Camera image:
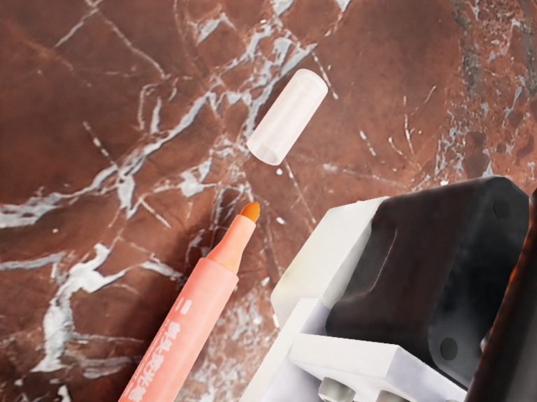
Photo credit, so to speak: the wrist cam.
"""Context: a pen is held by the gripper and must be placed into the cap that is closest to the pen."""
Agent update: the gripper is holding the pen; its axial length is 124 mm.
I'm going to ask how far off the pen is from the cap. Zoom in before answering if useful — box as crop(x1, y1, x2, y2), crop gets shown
crop(190, 90, 370, 270)
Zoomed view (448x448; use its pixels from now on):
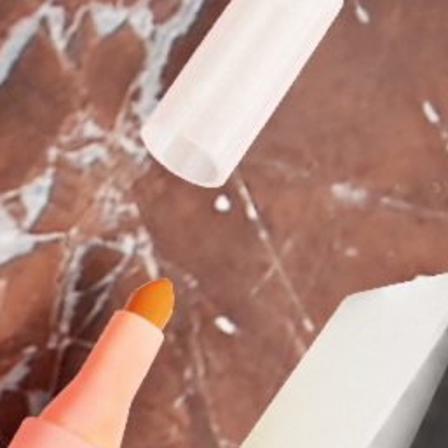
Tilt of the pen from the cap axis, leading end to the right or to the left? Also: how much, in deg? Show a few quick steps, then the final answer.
Leading end at [163, 282]
20 mm back along its center line: [95, 405]
If it were straight, that would be at [86, 398]
The difference has a component of 10.9 px to the right
At about 7.4 px/mm, that's 10.9 / 7.4 = 1.5 mm
Its tail end leans asin(1.5 / 20) = 4° that way, so its leading end points to the left
Answer: 4 degrees left
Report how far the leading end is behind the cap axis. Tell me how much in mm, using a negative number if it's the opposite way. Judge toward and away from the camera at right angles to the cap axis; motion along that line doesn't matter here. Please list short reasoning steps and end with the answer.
Leading end at [163, 282], cap at [182, 156]
Gap along the axis ≈ 18.8 mm
Pushed straight in, it lands at [231, 180]
Its miss has a component of 7.1 px toward the viewer
Scale that way ≈ 2.82 px/mm
Offset = 7.1 / 2.82 = 2.5 mm
Answer: -2.5
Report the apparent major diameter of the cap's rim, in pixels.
78
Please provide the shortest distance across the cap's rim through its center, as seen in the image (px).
31
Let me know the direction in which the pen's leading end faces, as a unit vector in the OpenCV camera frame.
[0.45, -0.83, 0.33]
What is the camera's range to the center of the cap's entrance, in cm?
21.8 cm
